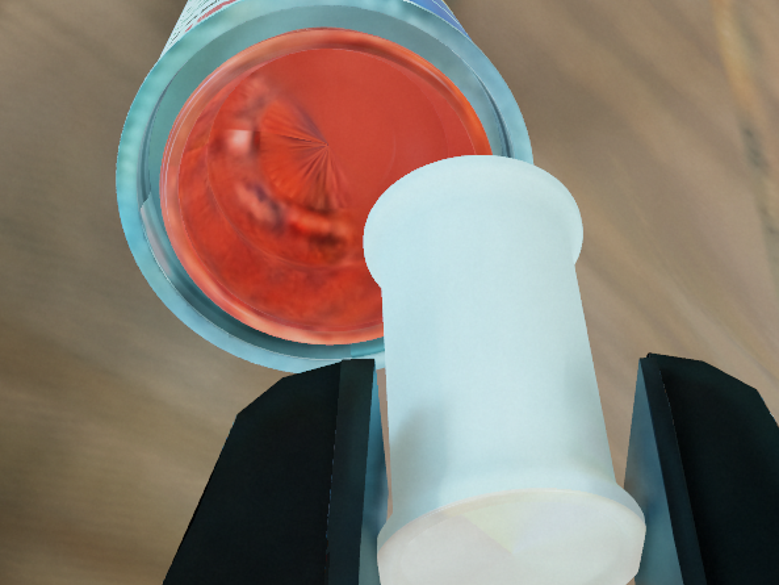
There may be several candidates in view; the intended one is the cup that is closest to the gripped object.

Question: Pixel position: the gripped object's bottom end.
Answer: (473, 235)
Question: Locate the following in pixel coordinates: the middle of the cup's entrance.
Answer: (333, 198)
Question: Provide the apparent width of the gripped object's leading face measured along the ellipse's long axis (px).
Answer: 218
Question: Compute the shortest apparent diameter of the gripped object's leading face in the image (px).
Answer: 153
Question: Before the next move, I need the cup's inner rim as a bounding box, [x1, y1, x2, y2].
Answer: [176, 50, 481, 333]
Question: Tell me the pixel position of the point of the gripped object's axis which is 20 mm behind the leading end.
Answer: (487, 350)
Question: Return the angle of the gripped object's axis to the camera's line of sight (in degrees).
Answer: 45.5
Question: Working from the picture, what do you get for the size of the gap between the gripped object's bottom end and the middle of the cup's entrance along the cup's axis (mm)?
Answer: 14.9
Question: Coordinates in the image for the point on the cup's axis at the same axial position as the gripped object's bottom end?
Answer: (337, 237)
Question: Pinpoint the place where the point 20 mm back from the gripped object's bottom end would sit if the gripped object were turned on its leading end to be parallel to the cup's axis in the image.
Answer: (497, 296)
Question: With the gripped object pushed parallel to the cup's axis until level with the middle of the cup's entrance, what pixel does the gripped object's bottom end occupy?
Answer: (458, 198)
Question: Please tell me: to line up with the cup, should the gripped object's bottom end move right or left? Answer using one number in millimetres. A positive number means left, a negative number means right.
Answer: 17.5
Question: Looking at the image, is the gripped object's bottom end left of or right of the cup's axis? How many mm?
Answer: 17.5 mm right
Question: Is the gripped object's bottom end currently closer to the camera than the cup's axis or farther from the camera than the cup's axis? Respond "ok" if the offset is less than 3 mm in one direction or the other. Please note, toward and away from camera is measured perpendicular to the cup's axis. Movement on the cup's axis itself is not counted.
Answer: Farther
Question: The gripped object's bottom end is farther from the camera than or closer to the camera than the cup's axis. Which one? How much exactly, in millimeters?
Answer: 4.3 mm farther
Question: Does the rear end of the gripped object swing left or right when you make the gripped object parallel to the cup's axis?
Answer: Right
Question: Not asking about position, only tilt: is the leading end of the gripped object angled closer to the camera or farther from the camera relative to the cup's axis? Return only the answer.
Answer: Closer
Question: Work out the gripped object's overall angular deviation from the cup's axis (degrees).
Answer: 23.8
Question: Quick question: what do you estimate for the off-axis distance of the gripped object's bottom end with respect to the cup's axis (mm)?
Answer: 18.0
